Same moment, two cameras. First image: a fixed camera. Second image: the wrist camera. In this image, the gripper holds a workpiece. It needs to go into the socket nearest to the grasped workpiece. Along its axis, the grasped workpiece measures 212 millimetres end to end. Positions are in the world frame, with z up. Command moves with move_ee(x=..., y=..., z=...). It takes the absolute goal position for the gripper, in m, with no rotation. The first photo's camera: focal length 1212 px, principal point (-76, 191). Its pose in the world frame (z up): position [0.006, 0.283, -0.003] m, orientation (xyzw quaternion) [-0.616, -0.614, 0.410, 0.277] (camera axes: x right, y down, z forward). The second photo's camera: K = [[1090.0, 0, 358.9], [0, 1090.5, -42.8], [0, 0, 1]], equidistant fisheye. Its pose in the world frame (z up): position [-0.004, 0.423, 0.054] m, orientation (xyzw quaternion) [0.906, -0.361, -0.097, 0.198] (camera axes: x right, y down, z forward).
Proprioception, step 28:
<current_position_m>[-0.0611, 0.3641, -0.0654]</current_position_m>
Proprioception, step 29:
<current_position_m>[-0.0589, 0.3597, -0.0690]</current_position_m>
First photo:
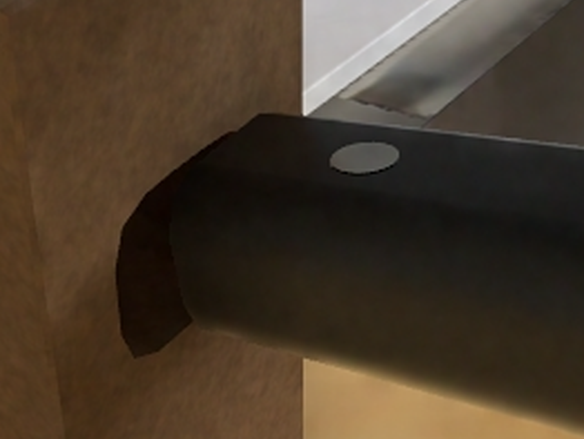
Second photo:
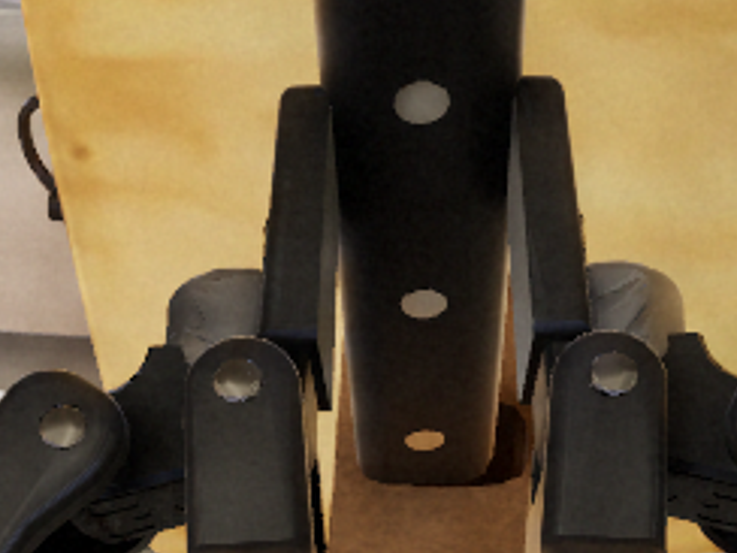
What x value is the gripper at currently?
-0.0589 m
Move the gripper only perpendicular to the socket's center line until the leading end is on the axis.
move_ee(x=-0.0542, y=0.3557, z=-0.0694)
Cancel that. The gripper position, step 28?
[-0.0611, 0.3641, -0.0654]
